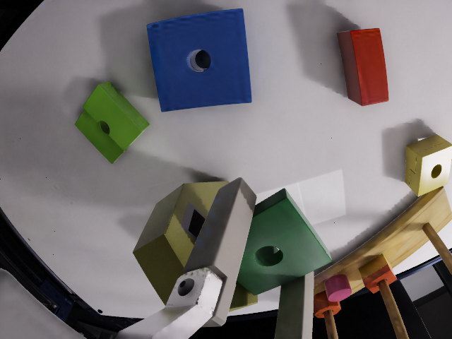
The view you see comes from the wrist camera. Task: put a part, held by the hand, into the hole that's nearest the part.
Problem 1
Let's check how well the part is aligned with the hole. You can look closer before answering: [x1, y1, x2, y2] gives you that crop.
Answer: [130, 119, 350, 339]
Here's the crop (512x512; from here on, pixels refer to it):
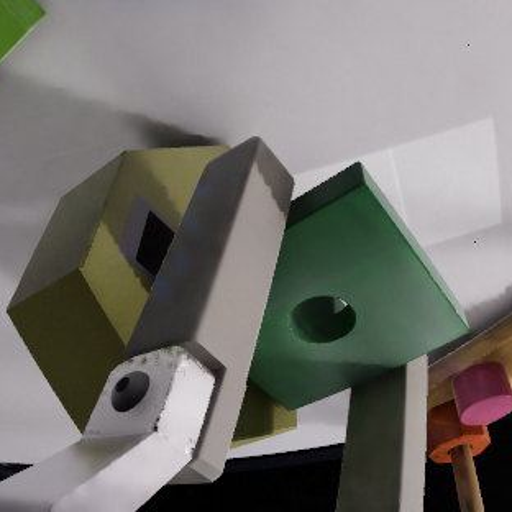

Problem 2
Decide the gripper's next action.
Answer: Turn the part 5° counterclockwise, as seen from its rear end. Shift the part 13.7 mm up in the image and 3.5 mm farther from the camera. Then slide it straight in.
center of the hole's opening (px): (213, 295)
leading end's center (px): (232, 336)
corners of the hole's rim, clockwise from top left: (149, 209), (272, 320), (272, 370), (135, 259)
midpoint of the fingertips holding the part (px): (330, 261)
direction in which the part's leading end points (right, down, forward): [-0.78, 0.53, 0.33]
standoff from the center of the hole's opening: 1.9 mm
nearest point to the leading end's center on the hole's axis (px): (218, 292)
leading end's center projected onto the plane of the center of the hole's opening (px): (227, 338)
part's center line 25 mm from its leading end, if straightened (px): (304, 303)
